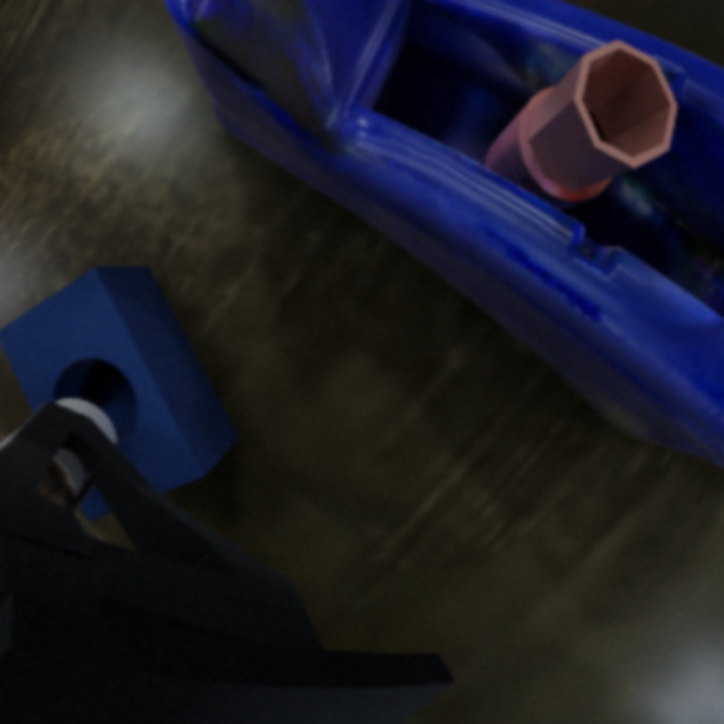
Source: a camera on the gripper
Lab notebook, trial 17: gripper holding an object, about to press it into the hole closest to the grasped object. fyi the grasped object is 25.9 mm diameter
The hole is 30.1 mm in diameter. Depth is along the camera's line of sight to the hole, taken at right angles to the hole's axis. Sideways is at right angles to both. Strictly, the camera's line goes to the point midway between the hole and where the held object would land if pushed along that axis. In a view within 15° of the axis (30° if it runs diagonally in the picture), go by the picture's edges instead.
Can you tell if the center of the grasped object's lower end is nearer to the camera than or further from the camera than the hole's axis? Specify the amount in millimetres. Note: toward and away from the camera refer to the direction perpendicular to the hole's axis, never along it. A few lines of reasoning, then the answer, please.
Leading end at (76, 437), hole at (93, 405)
Gap along the axis ≈ 9.7 mm
Pushed straight in, it lands at (92, 429)
Its miss has a component of 12.4 px further from the camera
Scale that way ≈ 2.7 px/mm
Offset = 12.4 / 2.7 = 4.6 mm
=> 4.6 mm further
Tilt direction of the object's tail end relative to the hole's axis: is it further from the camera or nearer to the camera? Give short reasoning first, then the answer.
Leading end at (76, 437)
10 mm back along its center line: (64, 450)
If it were straight, that would be at (59, 446)
The difference has a component of 2.6 px nearer to the camera
At about 2.81 px/mm, that's 2.6 / 2.81 = 0.9 mm
Its tail end leans asin(0.9 / 10) = 5° that way, so its leading end points further from the camera
=> Nearer
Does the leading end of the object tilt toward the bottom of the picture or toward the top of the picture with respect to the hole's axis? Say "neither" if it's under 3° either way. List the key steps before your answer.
Leading end at (76, 437)
10 mm back along its center line: (64, 450)
If it were straight, that would be at (59, 446)
The difference has a component of 5.7 px toward the bottom of the picture
At about 3.44 px/mm, that's 5.7 / 3.44 = 1.7 mm
Its tail end leans asin(1.7 / 10) = 10° that way, so its leading end points toward the top of the picture
=> Up
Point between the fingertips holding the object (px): (47, 450)
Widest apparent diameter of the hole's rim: 95 px
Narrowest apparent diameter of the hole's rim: 82 px
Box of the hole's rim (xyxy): [53, 358, 137, 450]
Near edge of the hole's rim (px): (132, 385)
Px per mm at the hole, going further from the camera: 2.7
